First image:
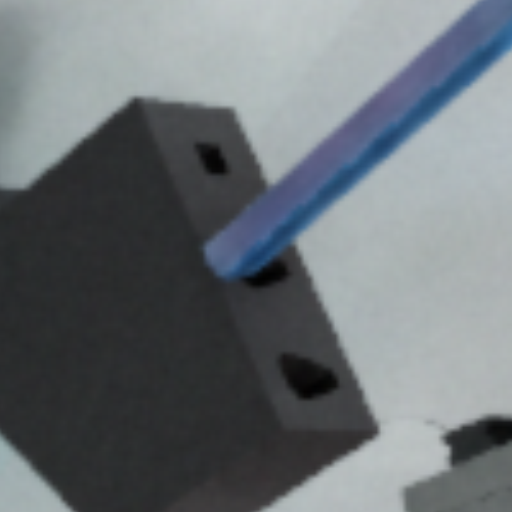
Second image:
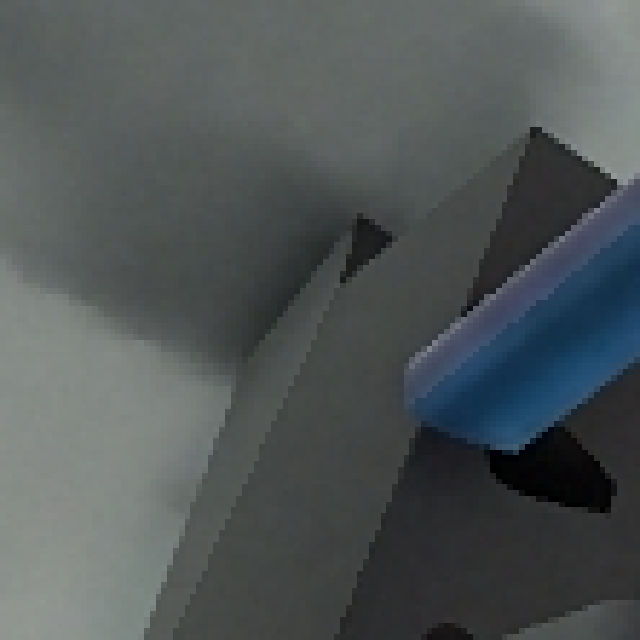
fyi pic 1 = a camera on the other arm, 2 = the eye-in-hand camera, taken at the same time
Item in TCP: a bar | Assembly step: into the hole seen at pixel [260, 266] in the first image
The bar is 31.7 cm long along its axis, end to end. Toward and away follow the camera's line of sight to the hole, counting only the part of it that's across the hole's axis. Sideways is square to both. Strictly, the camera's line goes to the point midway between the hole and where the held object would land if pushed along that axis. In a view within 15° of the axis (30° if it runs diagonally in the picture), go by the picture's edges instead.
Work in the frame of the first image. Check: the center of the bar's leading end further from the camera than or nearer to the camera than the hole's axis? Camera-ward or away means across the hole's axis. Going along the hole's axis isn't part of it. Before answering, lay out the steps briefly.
The first image: leading end at (231, 263), hole at (260, 266)
The second image: leading end at (462, 407), hole at (552, 462)
Let g be the gap along the axis, d the offset away from the first image's camera, and s the offset downward in the first image
s ≈ -3.5 mm
In the first image it looks -3.4 mm out along the axis: 0.88 g + 0.48 d = -3.4
In the second image it looks -8.8 mm across the axis (down is positive): 0.5 d + 0.87 s = -8.8
Solving: g = 2.4 mm, d = -11.5 mm
Final answer: Nearer

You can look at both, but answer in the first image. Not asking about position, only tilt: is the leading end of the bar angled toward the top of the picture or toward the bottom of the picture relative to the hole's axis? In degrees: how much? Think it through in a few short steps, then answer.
Leading end at (231, 263)
50 mm back along its center line: (456, 64)
If it were straight, that would be at (467, 87)
The difference has a component of 24.8 px toward the top of the picture
At about 6.09 px/mm, that's 24.8 / 6.09 = 4.1 mm
Its tail end leans asin(4.1 / 50) = 5° that way, so its leading end points toward the bottom of the picture
Final answer: Down, 5°

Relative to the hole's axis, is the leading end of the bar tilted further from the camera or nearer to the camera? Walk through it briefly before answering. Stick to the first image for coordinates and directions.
Leading end at (231, 263)
50 mm back along its center line: (456, 64)
If it were straight, that would be at (467, 87)
The difference has a component of 7.6 px further from the camera
At about 2.86 px/mm, that's 7.6 / 2.86 = 2.7 mm
Its tail end leans asin(2.7 / 50) = 3° that way, so its leading end points nearer to the camera
Final answer: Nearer

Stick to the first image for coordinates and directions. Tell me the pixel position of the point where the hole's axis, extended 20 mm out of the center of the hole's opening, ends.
(349, 200)

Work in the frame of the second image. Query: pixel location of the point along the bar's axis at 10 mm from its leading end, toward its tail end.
(529, 354)

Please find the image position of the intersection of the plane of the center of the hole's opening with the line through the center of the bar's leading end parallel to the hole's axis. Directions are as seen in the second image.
(448, 417)

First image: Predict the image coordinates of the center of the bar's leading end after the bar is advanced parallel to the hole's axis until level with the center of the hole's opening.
(221, 271)

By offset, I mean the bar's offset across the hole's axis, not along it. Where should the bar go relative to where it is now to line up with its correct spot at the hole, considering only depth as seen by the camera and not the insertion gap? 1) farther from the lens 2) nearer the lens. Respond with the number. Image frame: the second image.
1

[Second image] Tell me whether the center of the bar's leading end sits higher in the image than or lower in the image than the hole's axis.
Higher

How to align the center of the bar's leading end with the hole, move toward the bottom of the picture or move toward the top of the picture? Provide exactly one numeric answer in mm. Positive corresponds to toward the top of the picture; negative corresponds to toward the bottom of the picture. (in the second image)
-9.1
